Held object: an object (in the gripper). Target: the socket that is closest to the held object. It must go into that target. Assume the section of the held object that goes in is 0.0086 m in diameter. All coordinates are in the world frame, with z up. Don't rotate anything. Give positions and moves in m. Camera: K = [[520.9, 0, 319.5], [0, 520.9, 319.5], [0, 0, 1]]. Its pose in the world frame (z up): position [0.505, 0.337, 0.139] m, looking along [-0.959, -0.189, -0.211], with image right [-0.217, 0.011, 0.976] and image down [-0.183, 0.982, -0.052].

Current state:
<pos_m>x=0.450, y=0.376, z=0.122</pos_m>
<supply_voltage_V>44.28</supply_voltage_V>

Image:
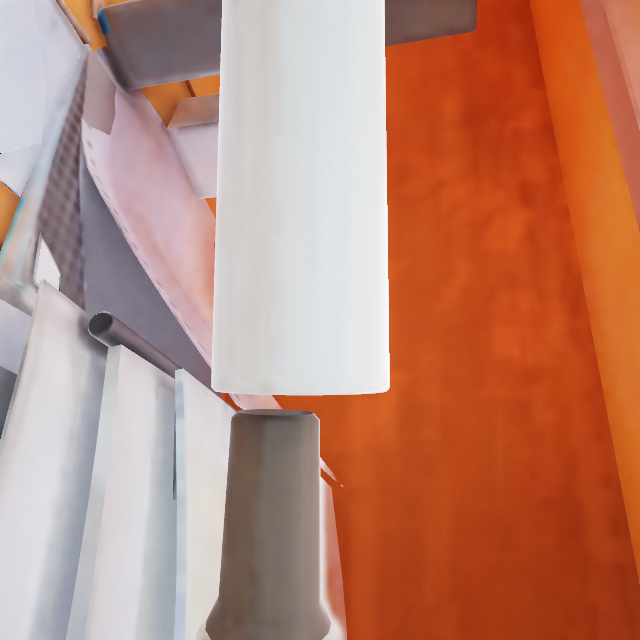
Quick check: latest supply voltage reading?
44.28 V
